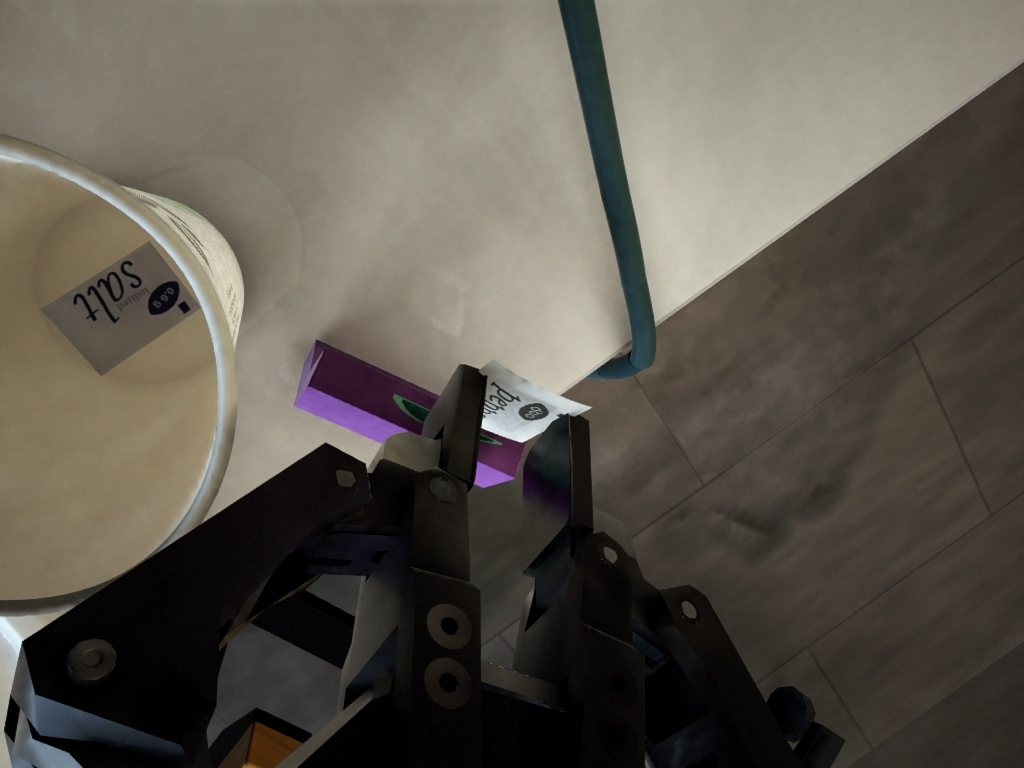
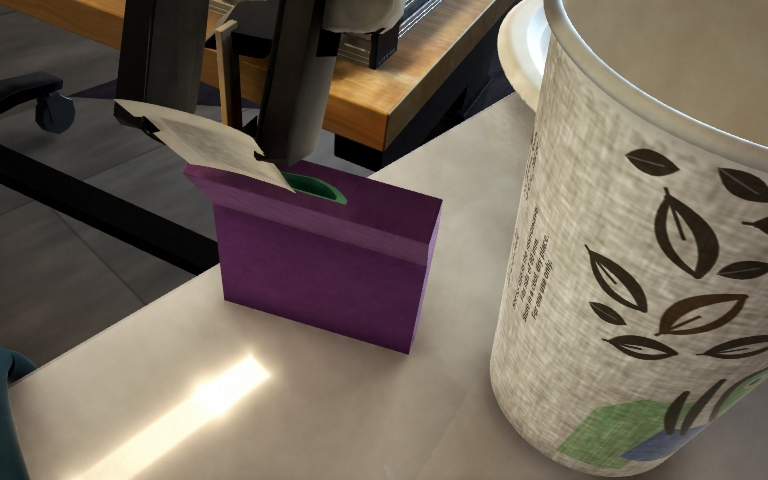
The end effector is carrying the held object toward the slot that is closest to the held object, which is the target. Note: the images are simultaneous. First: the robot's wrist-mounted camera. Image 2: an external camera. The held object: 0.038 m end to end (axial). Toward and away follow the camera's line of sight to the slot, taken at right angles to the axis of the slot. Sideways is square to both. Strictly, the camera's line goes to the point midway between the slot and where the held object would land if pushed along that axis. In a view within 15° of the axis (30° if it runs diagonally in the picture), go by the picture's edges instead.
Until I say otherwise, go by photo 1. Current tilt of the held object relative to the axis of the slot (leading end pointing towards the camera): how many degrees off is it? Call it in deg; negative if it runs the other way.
3

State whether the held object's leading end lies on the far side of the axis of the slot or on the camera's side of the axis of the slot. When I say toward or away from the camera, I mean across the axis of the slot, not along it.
Far side

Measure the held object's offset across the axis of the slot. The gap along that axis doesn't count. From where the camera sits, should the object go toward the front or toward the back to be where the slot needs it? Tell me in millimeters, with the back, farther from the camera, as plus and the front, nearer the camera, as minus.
-7.6 mm

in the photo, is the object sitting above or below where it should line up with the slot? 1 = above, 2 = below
2

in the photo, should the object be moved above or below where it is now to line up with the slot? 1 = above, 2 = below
1

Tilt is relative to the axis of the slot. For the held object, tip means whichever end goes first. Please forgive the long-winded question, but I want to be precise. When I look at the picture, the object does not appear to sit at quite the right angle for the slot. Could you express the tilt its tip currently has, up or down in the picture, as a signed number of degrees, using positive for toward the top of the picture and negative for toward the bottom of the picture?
-2°

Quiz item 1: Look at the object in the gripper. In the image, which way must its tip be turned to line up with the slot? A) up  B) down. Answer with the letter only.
A

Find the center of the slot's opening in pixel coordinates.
[446, 426]

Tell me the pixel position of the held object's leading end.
[479, 425]

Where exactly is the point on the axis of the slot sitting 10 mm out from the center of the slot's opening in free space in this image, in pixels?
[459, 419]

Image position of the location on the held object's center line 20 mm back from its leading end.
[510, 406]

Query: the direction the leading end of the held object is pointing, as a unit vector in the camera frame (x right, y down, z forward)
[-0.42, 0.29, 0.86]

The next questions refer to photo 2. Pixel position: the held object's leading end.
[243, 176]

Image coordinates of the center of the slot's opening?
[282, 177]

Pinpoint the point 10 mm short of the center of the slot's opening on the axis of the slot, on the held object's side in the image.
[273, 161]

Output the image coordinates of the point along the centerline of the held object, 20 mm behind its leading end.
[216, 148]

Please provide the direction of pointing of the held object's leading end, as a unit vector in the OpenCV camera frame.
[0.06, 0.19, 0.98]

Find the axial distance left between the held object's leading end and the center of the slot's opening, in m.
0.0026

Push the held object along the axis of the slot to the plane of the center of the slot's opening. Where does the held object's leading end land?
[246, 180]

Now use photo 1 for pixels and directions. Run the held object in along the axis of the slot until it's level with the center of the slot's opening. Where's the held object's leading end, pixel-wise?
[476, 427]
